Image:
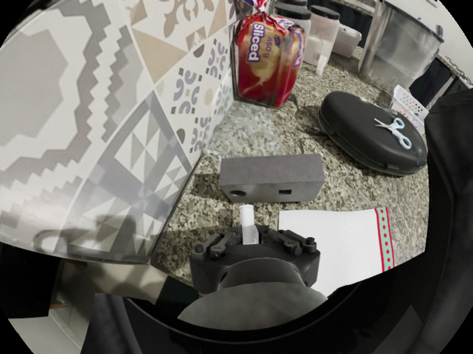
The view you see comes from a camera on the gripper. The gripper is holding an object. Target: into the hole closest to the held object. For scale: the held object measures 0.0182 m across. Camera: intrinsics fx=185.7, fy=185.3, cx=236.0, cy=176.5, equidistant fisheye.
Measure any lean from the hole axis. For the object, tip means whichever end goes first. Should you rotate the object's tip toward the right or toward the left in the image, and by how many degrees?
Toward the right, 7°
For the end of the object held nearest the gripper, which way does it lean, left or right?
right
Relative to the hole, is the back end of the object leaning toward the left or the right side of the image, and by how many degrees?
Toward the right side, 7 degrees
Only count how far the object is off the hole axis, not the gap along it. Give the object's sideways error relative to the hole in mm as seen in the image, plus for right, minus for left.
+11.8 mm
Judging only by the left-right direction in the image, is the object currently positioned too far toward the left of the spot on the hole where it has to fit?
No
